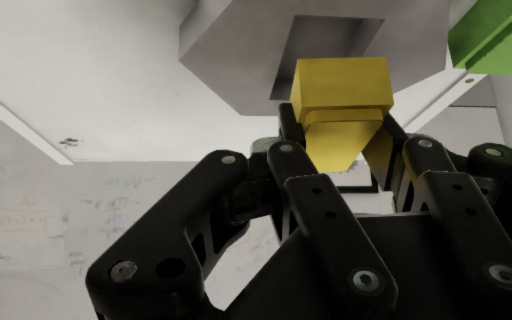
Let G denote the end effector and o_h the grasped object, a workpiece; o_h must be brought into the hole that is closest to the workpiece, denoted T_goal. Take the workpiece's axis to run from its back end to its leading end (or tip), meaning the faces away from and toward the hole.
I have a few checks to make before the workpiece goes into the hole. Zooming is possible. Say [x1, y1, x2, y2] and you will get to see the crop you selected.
[240, 0, 460, 220]
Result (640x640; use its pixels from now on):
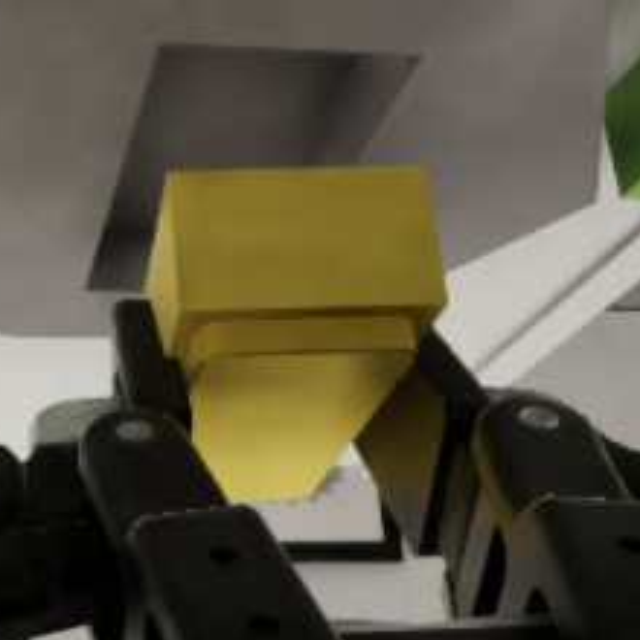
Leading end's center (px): (248, 292)
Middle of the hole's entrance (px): (225, 193)
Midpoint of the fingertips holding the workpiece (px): (251, 352)
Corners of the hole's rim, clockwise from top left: (158, 42), (423, 55), (270, 295), (84, 291)
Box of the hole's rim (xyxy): [84, 42, 423, 295]
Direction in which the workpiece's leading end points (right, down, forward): [-0.03, -0.94, 0.33]
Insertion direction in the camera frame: [-0.03, -0.95, 0.32]
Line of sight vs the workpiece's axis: 62°
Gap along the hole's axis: 21 mm
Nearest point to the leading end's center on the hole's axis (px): (236, 310)
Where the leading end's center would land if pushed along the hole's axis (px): (236, 172)

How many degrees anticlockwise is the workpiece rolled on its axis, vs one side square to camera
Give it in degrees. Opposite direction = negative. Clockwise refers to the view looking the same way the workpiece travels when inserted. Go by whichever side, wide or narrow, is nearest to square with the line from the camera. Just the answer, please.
-13

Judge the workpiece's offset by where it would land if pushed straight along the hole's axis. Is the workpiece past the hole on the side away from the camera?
No

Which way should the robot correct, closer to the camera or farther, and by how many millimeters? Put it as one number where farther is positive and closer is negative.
+6 mm

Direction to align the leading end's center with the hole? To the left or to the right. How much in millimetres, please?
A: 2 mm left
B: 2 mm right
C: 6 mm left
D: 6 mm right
A

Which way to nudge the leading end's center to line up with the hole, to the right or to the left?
Left

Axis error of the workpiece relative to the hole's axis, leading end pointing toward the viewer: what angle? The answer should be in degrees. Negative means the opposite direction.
-1

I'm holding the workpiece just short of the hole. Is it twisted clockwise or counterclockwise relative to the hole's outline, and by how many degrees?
Counterclockwise, 6 degrees.

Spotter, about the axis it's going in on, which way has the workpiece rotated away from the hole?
Counterclockwise
